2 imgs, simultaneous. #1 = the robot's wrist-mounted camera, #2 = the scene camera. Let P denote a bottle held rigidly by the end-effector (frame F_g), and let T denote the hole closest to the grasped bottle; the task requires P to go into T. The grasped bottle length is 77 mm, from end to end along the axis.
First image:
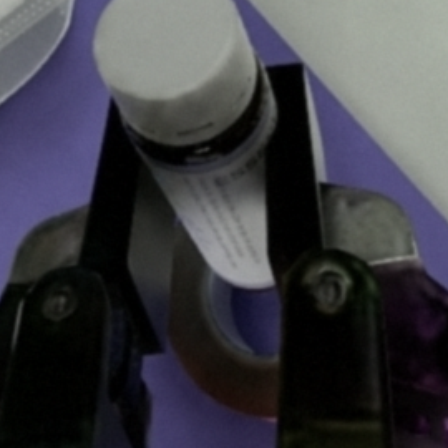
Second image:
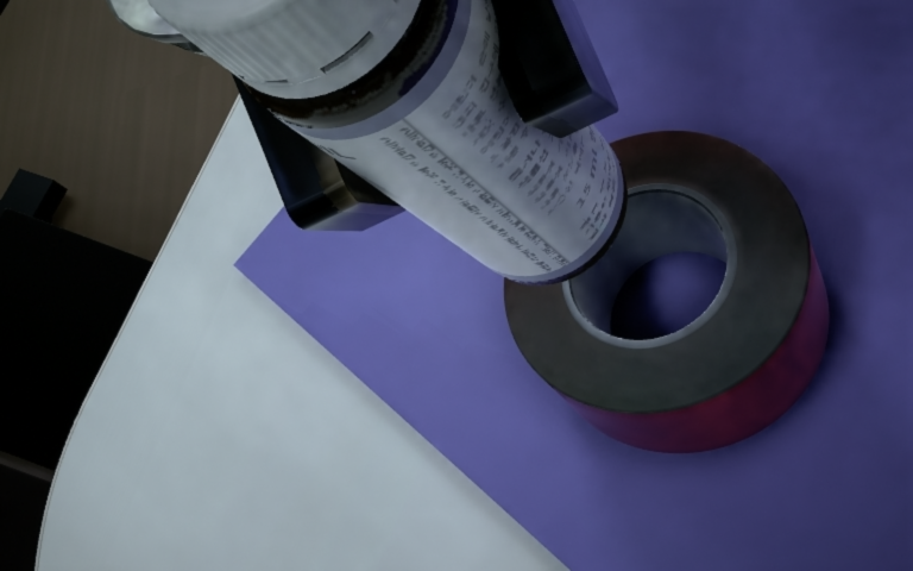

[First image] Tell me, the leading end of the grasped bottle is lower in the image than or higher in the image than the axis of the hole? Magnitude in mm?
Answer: Higher, 5.1 mm
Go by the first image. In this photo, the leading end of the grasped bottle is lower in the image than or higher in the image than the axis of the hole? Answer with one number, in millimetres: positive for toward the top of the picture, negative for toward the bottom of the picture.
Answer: 5.1
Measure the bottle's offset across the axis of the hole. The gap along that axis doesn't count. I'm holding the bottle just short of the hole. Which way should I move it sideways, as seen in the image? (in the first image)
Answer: Left.
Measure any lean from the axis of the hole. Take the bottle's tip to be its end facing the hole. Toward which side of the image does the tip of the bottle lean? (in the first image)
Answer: Left
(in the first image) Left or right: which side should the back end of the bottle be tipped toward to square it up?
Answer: Left
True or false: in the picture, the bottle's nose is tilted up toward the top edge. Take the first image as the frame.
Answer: False
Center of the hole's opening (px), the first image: (262, 289)
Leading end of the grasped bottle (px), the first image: (257, 233)
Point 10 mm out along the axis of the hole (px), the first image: (254, 282)
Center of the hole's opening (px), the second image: (645, 263)
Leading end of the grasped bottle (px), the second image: (548, 207)
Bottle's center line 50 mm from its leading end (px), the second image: (387, 52)
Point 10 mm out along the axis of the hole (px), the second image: (629, 237)
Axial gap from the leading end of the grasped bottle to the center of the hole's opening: 35.0 mm
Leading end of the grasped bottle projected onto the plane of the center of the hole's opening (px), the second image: (618, 302)
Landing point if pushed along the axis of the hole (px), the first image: (286, 264)
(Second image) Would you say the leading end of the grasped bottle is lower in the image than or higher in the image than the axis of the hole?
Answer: Lower
